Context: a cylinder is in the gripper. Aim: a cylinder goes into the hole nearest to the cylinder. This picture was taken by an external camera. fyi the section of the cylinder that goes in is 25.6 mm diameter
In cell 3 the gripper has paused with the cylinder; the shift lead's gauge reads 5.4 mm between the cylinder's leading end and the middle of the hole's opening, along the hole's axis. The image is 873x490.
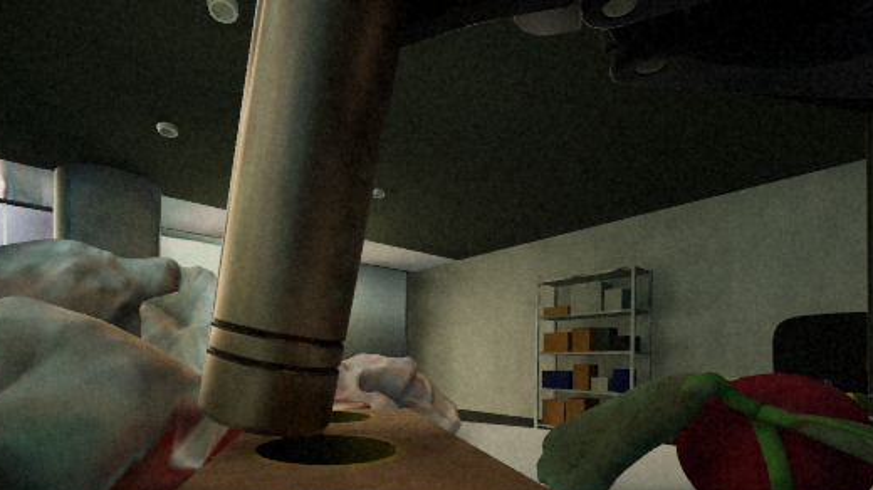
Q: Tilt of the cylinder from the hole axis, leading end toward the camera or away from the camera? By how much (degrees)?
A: away, 8.4°
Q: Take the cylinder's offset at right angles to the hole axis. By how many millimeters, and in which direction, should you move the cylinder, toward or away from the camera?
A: 5.4 mm toward the camera
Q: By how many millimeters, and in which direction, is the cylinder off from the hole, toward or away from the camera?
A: 5.4 mm away from the camera
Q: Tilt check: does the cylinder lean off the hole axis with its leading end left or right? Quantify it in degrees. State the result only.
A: left, 9.1°
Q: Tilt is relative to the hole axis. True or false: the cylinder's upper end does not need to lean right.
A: true
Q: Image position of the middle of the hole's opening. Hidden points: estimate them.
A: (327,447)
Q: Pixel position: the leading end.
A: (265,415)
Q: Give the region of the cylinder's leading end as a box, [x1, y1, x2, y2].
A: [197, 397, 329, 438]
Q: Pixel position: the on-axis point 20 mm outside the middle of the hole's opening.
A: (328,341)
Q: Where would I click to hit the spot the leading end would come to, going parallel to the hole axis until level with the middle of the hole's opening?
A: (265,442)
